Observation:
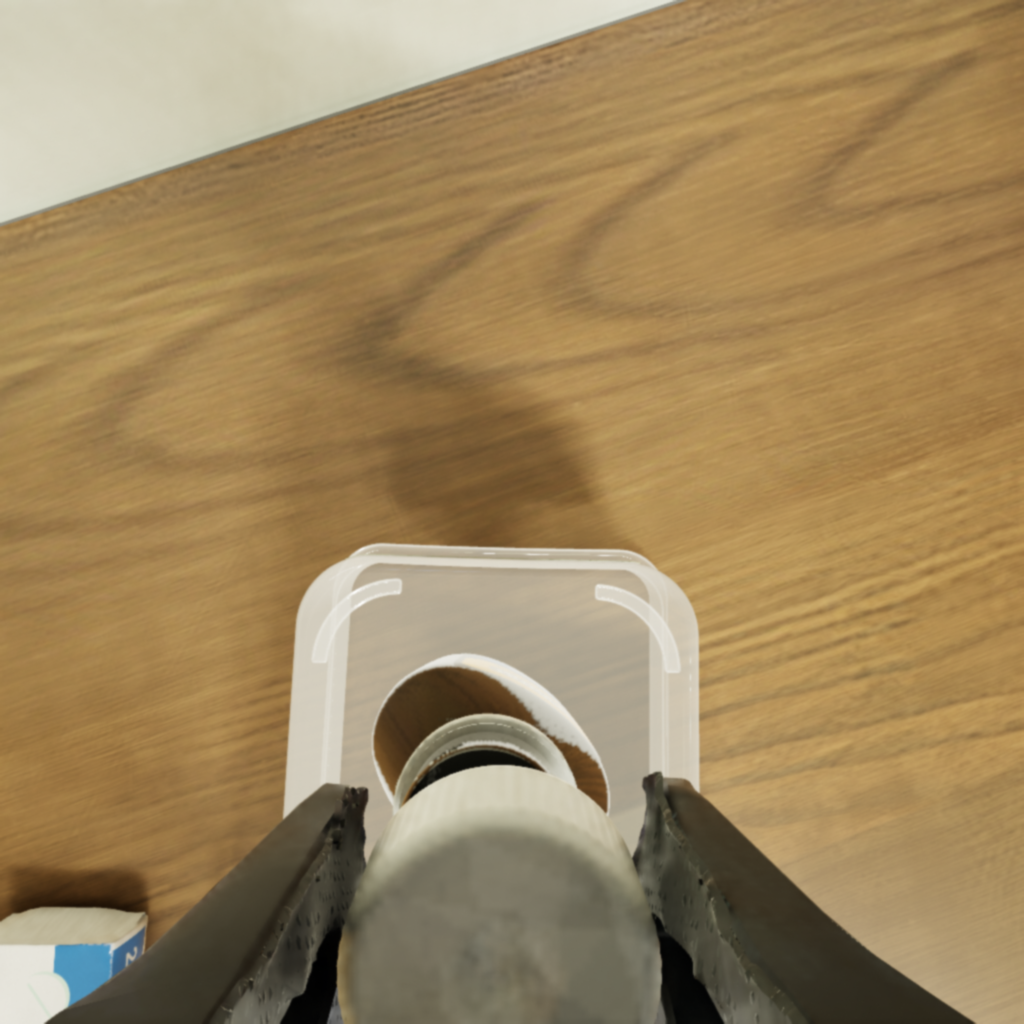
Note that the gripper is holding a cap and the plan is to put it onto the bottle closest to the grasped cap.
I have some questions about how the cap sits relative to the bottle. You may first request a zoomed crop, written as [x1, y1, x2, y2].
[290, 554, 760, 1024]
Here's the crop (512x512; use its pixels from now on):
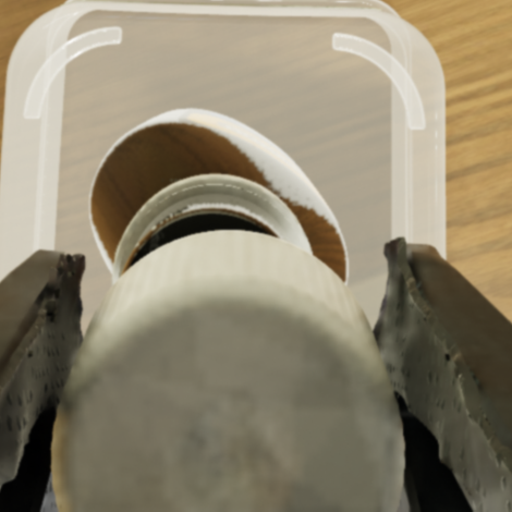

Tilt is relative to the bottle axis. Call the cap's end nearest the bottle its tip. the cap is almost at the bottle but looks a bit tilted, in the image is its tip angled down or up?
its tip is angled up.

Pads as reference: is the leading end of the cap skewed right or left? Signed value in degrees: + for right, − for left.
1

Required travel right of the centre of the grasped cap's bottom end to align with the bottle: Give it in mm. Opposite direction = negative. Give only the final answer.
-2.7
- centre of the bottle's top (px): [211, 308]
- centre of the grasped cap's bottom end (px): [229, 383]
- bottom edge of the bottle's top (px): [210, 410]
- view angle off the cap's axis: 23°

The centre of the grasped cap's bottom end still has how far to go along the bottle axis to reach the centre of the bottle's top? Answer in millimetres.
Hard to tell from nearly end-on: probably 16 to 29 mm. A look from the side would help.
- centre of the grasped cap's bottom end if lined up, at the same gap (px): [202, 382]
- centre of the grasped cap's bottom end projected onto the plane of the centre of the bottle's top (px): [231, 308]
